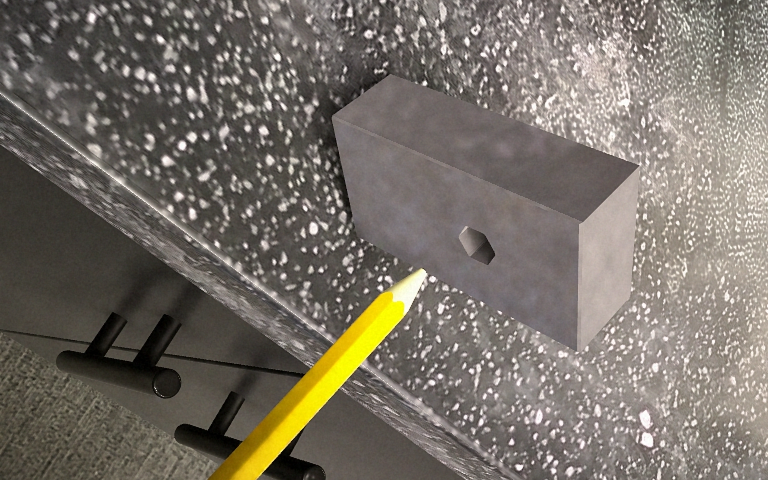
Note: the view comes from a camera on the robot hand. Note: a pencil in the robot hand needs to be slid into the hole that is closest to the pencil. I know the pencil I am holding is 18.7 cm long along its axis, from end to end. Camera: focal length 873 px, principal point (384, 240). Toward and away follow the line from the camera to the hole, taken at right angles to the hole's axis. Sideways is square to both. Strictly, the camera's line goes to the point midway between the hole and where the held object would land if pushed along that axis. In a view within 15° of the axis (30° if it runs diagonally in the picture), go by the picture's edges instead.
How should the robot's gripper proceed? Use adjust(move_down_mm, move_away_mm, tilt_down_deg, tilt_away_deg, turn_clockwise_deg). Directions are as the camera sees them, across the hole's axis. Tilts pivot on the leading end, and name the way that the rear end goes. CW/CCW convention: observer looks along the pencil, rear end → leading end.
adjust(3.9, 0.5, -5, -8, 0)
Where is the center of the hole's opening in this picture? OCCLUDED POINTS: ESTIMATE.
(476, 245)
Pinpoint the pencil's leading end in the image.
(424, 270)
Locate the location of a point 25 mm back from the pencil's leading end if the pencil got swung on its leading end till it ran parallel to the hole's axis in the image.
(346, 340)
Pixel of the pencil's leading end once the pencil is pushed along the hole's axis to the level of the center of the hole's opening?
(466, 232)
